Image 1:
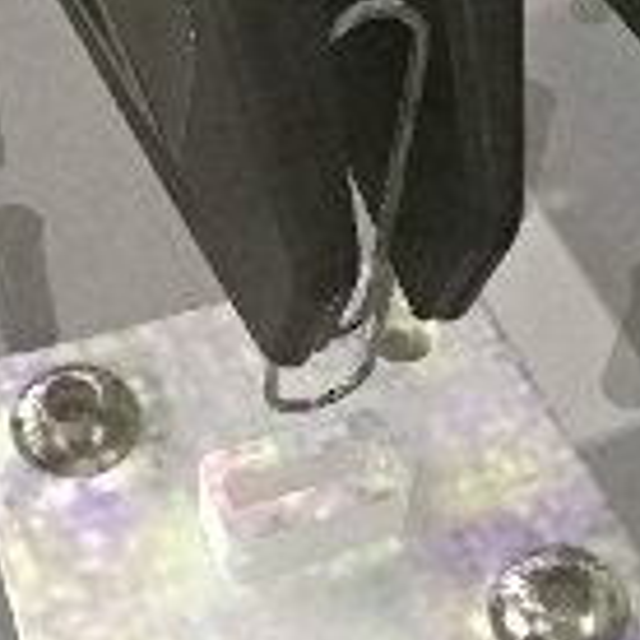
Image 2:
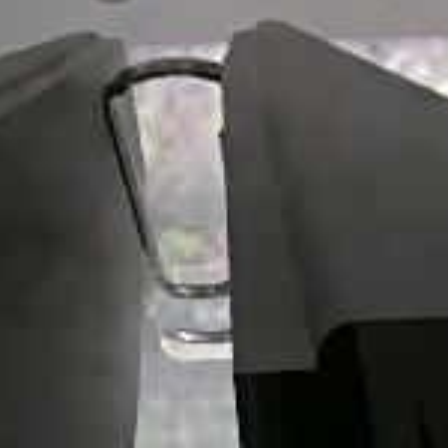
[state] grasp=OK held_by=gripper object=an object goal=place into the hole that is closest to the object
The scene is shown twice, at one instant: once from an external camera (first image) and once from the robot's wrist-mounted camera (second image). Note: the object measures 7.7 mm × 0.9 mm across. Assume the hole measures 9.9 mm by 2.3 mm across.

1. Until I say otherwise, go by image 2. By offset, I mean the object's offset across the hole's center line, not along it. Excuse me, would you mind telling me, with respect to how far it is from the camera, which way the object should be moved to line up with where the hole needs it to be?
Farther from the camera
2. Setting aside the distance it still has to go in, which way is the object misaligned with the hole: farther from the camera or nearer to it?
Nearer
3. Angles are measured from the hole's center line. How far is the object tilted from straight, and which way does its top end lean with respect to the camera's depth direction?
4 degrees, top end away from the camera
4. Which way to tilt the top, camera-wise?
Toward the camera.
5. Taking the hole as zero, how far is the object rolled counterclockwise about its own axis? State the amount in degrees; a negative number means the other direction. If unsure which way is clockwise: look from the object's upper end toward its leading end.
1
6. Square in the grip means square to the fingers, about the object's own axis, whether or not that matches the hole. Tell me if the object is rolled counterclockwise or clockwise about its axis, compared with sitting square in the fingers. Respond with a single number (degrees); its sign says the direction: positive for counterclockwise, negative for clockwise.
0
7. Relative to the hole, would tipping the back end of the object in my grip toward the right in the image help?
Yes
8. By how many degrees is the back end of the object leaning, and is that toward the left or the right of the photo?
2°, toward the left.
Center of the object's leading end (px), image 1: (315, 406)
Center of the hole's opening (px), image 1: (305, 472)
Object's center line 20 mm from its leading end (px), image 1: (348, 210)
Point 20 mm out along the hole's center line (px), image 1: (315, 270)
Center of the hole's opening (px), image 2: (251, 276)
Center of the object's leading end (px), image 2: (217, 339)
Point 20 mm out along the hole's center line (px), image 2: (245, 157)
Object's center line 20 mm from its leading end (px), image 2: (188, 206)
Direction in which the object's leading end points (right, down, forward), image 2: [0.05, 0.60, 0.80]
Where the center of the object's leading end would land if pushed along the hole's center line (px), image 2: (217, 342)
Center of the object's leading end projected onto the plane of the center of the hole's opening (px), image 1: (314, 412)
